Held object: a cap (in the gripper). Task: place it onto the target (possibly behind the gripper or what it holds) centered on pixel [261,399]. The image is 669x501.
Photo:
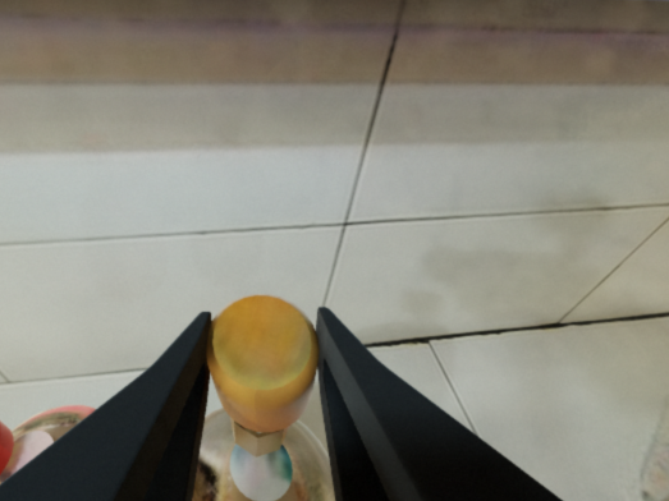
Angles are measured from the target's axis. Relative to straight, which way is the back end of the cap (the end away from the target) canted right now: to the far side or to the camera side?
Camera side
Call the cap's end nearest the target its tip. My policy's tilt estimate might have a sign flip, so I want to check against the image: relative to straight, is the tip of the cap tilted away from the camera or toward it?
The tip is tilted away from the camera.
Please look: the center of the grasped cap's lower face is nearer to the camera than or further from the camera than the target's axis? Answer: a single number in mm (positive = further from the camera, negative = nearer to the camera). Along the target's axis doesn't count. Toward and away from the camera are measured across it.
-6.3
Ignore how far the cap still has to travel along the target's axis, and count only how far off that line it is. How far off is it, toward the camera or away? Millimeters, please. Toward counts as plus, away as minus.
+6.3 mm
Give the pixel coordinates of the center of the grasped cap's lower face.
(264, 376)
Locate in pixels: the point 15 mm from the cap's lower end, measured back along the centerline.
(265, 358)
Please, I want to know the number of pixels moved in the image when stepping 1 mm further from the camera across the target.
2.5
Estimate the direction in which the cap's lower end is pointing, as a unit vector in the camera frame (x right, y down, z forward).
[-0.03, 0.72, 0.69]
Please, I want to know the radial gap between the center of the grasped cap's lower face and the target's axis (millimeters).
6.3 mm
